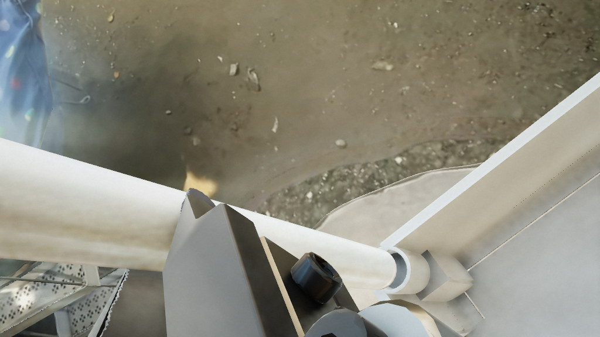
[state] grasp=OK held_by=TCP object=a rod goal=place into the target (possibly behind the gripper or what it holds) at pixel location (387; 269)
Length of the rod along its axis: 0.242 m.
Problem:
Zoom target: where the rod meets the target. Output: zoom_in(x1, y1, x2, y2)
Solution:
zoom_in(290, 197, 430, 337)
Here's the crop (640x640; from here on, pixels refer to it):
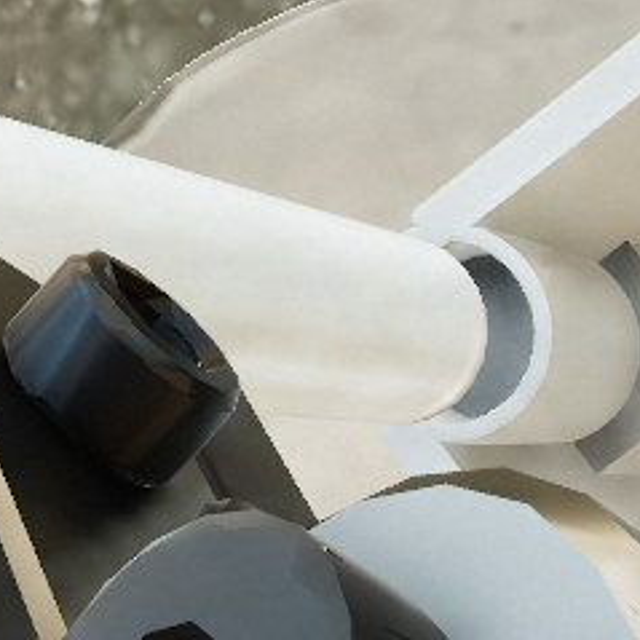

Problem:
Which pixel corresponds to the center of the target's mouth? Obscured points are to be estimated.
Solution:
[445, 331]

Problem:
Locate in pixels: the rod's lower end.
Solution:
[398, 330]

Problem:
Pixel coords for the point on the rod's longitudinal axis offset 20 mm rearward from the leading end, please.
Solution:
[311, 313]

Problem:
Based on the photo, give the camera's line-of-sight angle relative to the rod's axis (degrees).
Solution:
18

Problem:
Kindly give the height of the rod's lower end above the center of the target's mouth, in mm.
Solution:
18.2

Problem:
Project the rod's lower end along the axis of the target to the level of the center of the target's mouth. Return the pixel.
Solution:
[468, 339]

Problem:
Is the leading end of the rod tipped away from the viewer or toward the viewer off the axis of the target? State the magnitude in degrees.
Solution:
1° away

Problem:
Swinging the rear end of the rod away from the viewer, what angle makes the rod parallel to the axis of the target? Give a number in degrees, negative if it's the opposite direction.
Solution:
1

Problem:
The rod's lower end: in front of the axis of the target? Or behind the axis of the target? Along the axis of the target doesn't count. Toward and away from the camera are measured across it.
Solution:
In front

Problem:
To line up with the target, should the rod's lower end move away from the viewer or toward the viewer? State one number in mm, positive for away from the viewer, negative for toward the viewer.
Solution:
2.1

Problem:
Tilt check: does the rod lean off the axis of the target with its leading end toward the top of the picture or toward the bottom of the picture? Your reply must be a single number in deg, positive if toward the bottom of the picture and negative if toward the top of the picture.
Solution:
1
